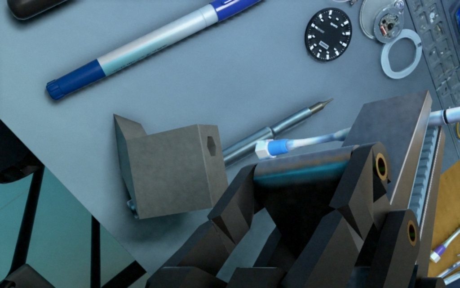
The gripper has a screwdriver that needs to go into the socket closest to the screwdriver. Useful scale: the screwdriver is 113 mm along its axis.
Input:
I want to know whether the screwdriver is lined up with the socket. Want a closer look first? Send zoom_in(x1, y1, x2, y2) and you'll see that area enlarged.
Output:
zoom_in(150, 50, 340, 240)
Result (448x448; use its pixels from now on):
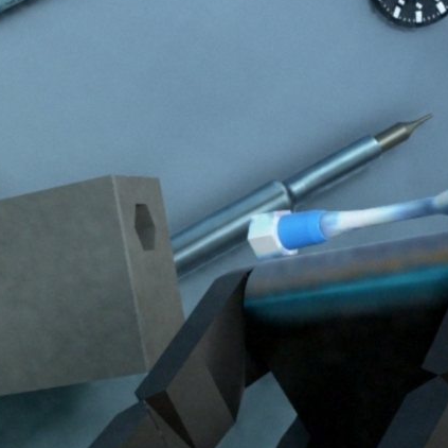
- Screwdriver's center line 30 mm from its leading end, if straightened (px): (419, 206)

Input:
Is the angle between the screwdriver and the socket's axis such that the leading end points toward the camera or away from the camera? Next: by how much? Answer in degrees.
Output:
Away, 18°

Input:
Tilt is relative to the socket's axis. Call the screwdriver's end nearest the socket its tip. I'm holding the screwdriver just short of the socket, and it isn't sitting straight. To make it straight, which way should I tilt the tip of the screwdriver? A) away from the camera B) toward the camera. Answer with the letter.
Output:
B
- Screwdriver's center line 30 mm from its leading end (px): (403, 211)

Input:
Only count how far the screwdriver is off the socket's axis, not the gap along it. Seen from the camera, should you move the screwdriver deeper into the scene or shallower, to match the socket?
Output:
Shallower

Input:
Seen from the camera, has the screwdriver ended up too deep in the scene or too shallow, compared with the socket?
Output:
Too deep
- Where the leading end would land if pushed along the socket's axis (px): (154, 258)
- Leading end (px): (261, 237)
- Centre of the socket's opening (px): (145, 227)
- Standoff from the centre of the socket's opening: 22 mm
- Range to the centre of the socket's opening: 21.4 cm
